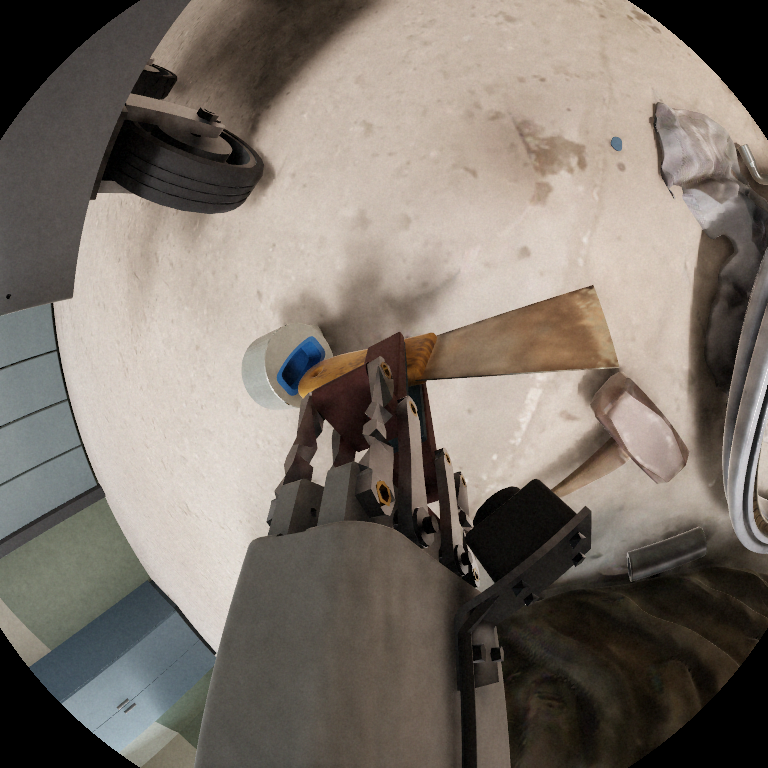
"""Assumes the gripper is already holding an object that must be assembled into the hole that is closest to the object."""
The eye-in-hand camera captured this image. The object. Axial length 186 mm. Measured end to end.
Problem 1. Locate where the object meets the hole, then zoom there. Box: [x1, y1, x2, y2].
[230, 280, 440, 490]
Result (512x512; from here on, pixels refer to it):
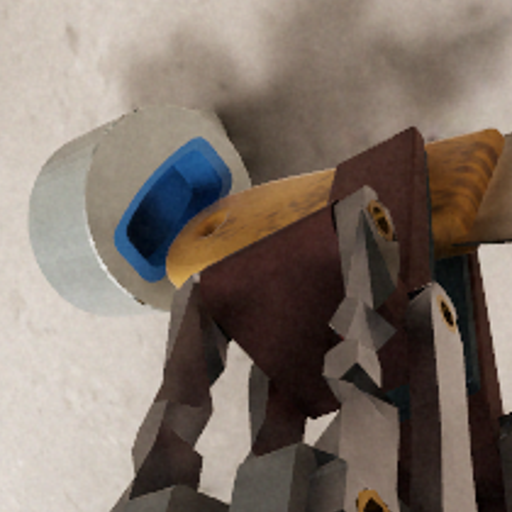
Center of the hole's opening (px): (176, 206)
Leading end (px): (192, 254)
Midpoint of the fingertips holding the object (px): (405, 199)
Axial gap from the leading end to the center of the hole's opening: 7 mm
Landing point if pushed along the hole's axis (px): (179, 256)
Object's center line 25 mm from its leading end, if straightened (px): (246, 245)
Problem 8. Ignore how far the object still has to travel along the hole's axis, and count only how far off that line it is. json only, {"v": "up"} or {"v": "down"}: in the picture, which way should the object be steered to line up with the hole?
{"v": "up"}
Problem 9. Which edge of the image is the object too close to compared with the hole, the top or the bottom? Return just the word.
bottom
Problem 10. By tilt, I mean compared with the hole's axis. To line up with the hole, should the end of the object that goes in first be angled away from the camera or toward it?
away
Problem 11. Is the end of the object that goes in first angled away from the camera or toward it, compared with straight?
toward
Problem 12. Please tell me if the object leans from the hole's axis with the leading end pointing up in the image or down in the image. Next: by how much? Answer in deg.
Down, 2 degrees
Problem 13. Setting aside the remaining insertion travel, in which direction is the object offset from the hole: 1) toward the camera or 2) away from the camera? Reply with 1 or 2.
1
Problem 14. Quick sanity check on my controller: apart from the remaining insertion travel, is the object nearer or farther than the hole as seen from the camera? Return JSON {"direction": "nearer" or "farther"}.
{"direction": "nearer"}
